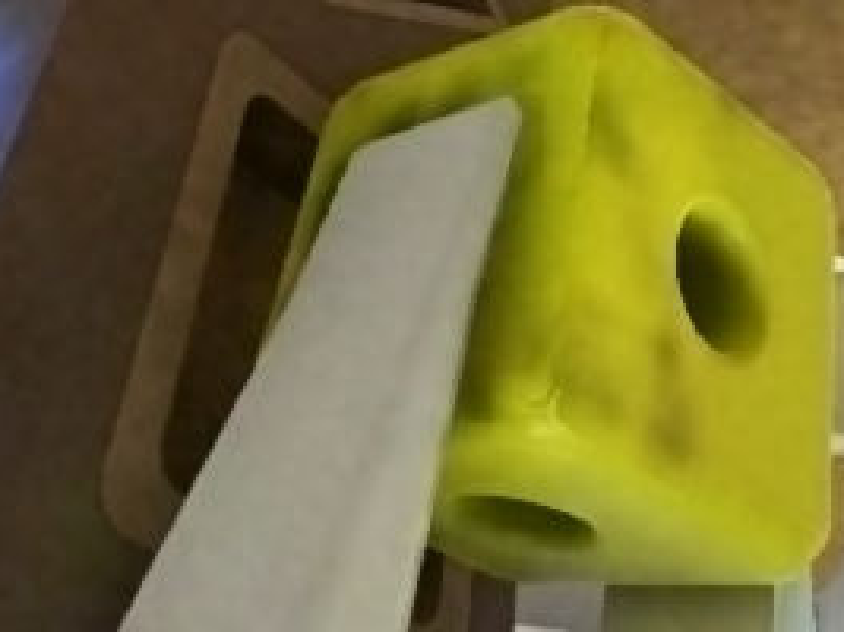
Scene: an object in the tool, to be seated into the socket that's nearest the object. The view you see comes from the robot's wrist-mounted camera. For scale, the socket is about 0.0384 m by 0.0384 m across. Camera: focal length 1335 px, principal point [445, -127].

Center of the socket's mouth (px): [341, 351]
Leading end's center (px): [413, 331]
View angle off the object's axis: 44 degrees
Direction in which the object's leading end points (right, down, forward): [-0.70, 0.33, 0.63]
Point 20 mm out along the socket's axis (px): [515, 307]
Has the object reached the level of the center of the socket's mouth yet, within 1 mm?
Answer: No
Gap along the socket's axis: 8.5 mm
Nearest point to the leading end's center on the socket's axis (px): [412, 333]
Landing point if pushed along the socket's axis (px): [343, 348]
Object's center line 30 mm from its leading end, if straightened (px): [702, 258]
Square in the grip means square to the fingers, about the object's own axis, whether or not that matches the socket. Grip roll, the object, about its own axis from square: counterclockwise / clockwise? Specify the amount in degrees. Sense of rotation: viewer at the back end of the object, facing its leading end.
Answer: Counterclockwise, 2 degrees
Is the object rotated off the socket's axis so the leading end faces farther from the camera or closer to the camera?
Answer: Farther
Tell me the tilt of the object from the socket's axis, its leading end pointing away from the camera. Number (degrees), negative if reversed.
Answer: +11
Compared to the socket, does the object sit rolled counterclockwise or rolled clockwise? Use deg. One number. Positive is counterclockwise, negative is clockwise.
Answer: +1
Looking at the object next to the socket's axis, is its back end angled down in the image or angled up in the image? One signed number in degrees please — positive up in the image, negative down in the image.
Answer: -3
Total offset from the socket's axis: 0.3 mm
